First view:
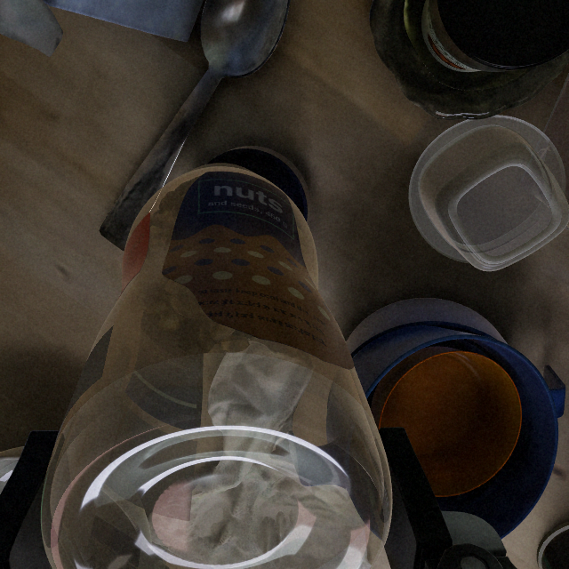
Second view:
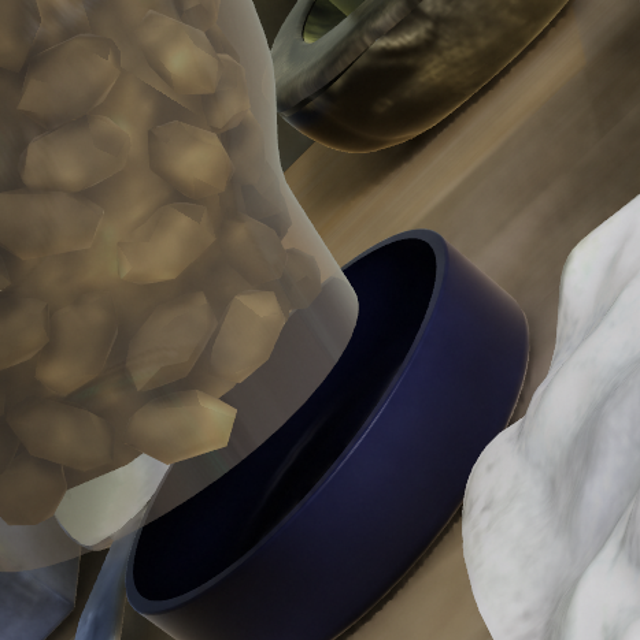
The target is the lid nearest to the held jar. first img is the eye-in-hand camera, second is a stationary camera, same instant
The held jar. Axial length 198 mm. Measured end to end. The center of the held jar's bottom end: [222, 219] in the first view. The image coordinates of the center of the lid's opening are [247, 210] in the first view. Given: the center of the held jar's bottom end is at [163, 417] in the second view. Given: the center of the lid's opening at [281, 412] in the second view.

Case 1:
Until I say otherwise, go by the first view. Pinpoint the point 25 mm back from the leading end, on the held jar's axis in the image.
[222, 237]
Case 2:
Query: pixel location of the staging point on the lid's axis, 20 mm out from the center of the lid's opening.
[239, 218]
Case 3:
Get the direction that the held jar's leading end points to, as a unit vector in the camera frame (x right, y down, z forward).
[-0.10, -0.44, 0.89]
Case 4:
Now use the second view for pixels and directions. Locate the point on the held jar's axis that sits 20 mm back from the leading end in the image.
[76, 298]
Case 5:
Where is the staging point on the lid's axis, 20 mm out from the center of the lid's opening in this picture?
[169, 324]
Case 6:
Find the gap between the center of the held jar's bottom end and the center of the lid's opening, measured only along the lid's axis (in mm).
13.7
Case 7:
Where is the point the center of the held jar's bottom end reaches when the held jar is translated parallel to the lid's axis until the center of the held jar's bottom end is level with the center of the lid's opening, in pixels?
[241, 477]
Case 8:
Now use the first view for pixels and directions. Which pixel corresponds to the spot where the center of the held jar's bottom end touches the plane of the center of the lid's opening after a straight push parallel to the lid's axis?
[228, 214]
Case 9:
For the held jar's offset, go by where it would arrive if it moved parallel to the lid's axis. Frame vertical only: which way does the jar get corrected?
Toward the top
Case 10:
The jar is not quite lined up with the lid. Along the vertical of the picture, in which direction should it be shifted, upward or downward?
Upward
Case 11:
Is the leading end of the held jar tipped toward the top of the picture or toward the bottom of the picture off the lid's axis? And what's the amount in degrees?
7° up
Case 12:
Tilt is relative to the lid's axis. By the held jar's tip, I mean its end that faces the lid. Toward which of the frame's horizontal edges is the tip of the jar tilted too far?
Toward the top edge
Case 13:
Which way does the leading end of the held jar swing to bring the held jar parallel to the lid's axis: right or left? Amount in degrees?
14° right
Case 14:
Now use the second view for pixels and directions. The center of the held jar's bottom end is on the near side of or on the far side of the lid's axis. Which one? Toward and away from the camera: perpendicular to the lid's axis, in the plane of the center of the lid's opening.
near side
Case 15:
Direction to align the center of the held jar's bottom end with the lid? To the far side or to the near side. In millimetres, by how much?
4.2 mm to the far side
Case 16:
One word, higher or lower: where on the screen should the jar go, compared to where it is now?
higher
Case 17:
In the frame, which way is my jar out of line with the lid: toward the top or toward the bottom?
bottom
